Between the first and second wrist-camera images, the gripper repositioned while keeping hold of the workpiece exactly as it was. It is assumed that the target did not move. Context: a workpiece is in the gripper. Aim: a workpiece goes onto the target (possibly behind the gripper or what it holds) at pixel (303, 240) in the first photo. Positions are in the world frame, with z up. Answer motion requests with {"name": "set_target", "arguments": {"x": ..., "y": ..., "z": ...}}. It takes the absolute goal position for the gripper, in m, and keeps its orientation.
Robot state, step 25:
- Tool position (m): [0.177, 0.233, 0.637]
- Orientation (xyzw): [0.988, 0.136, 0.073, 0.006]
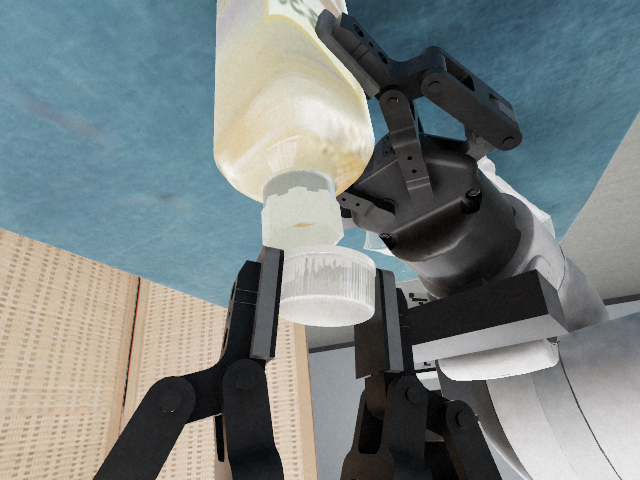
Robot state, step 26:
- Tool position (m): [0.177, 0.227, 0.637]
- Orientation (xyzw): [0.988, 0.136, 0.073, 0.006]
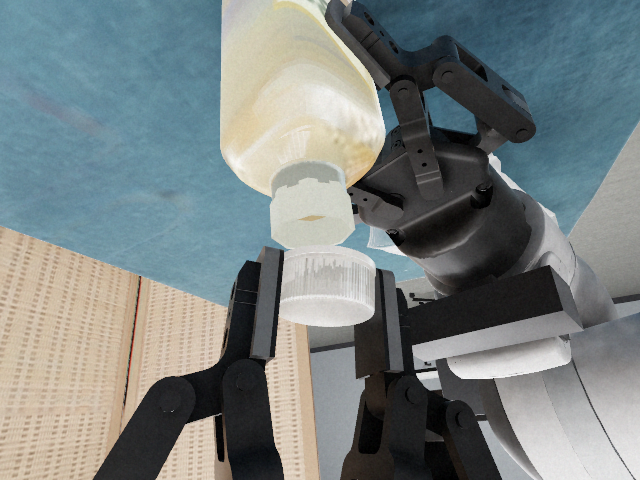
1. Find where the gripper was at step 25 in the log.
[0.177, 0.233, 0.637]
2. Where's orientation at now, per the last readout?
[0.988, 0.136, 0.073, 0.006]
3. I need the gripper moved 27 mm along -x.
{"name": "set_target", "arguments": {"x": 0.150, "y": 0.227, "z": 0.637}}
